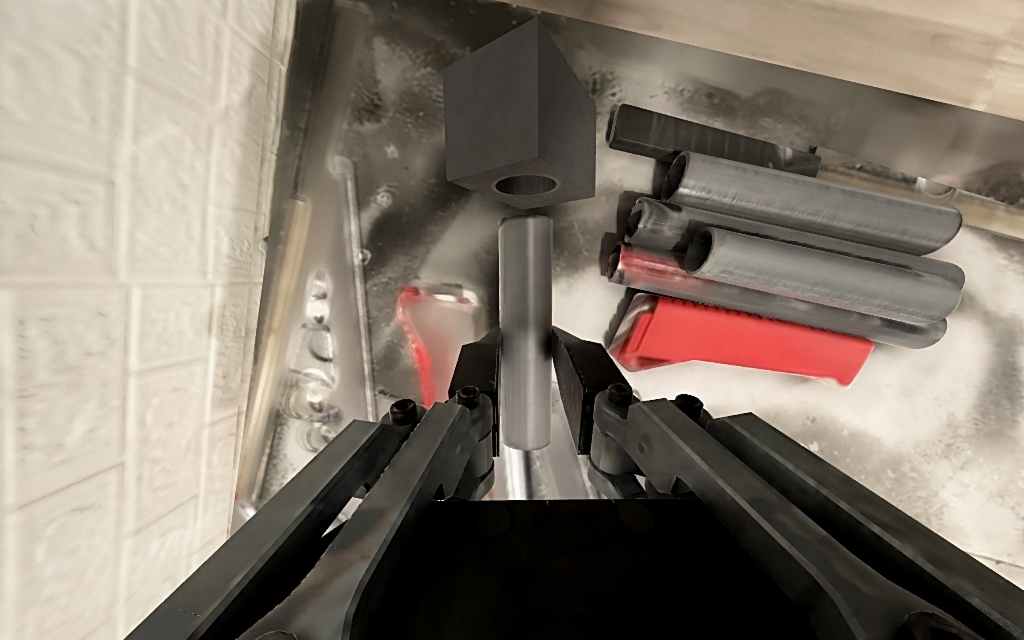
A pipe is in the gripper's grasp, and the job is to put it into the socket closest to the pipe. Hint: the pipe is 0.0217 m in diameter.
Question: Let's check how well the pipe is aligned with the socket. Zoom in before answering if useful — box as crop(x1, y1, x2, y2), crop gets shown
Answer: crop(320, 90, 700, 470)
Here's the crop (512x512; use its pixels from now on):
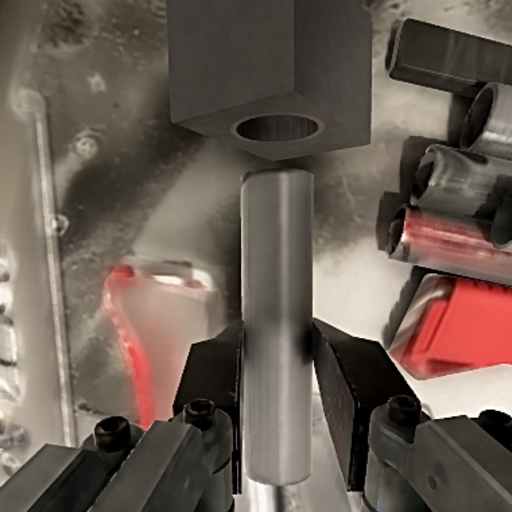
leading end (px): [276, 177]
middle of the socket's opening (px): [277, 129]
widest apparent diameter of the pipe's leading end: 73 px
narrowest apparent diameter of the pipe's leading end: 17 px
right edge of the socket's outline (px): [318, 128]
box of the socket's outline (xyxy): [236, 114, 318, 141]
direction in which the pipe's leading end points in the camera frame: [-0.01, -1.00, -0.09]
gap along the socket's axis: 16 mm
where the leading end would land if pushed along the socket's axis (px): [276, 122]
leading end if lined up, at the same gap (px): [277, 181]
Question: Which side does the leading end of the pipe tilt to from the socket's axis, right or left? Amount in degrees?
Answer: 0°
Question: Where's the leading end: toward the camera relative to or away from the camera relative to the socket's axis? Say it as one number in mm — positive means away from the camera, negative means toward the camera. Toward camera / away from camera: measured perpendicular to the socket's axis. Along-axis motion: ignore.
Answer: -6
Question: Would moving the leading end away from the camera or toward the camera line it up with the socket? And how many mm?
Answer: 6 mm away
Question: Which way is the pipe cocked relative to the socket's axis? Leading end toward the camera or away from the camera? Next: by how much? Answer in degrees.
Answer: 1° away
